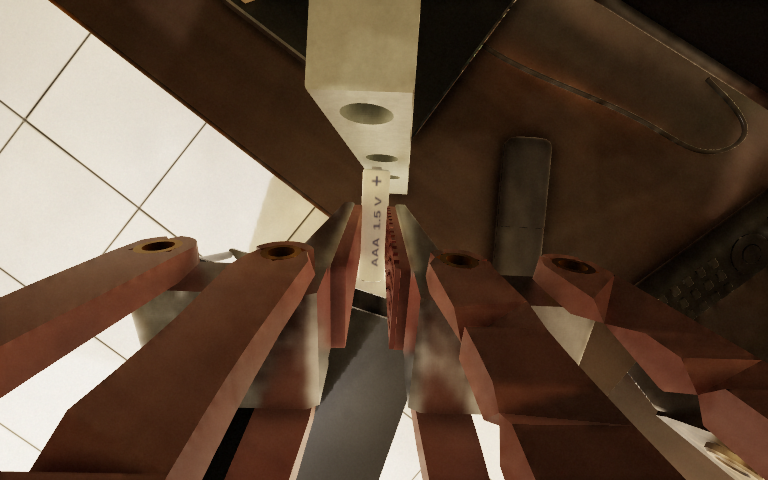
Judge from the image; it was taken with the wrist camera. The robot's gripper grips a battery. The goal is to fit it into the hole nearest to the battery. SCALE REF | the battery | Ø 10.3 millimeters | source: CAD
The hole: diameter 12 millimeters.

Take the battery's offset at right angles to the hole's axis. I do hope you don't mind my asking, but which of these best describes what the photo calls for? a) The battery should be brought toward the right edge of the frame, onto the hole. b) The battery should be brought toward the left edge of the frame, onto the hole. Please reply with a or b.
a

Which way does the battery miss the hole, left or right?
left

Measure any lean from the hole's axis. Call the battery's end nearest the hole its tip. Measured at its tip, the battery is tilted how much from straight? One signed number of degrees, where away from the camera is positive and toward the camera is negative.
-8°

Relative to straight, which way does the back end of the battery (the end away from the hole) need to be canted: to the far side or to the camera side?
Camera side
